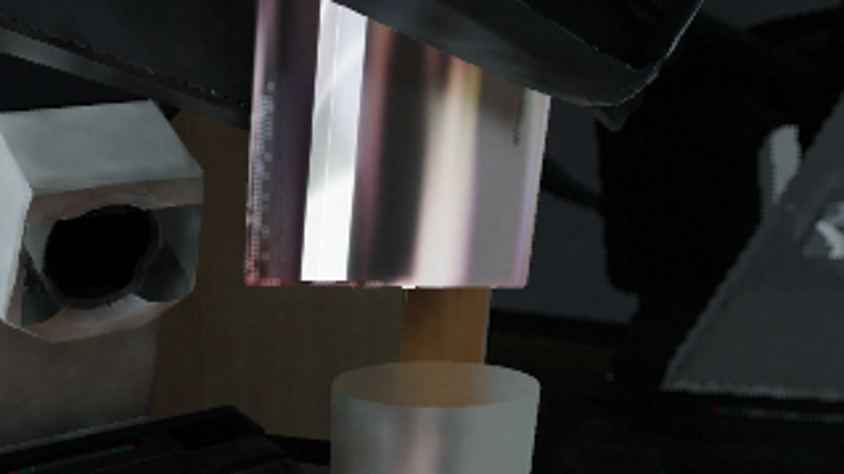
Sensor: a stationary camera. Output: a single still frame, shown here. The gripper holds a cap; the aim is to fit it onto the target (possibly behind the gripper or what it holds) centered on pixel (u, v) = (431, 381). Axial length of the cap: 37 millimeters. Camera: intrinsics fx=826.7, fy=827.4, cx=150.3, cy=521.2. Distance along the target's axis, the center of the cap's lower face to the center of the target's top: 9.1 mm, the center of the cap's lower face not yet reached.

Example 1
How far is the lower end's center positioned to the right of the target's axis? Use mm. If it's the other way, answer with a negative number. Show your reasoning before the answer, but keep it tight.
Lower end at (379, 286), target at (431, 381)
Gap along the axis ≈ 9.1 mm
Pushed straight on, it lands at (375, 392)
Its miss has a component of 55.8 px to the left
Scale that way ≈ 11.56 px/mm
Offset = 55.8 / 11.56 = 4.8 mm
Answer: -4.8

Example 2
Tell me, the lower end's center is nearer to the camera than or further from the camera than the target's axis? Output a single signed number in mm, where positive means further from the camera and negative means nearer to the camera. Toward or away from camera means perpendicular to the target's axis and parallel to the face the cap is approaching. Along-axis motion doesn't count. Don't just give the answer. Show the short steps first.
Lower end at (379, 286), target at (431, 381)
Gap along the axis ≈ 9.1 mm
Pushed straight on, it lands at (375, 392)
Its miss has a component of 11.1 px nearer to the camera
Scale that way ≈ 2.76 px/mm
Offset = 11.1 / 2.76 = 4.0 mm
Answer: -4.0

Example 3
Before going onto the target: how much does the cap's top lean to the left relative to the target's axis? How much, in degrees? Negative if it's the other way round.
-2

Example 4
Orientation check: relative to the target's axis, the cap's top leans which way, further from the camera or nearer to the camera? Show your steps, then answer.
If it were straight, the cap would be seen about 82° from end-on
It's seen about 90° from end-on
Its top leans 90 - 82 = 8° further from the camera, so its lower end points nearer to the camera
Answer: Further
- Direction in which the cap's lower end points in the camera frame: [-0.01, 0.96, 0.27]
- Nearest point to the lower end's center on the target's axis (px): (438, 278)
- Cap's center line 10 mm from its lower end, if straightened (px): (384, 157)
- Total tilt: 8°
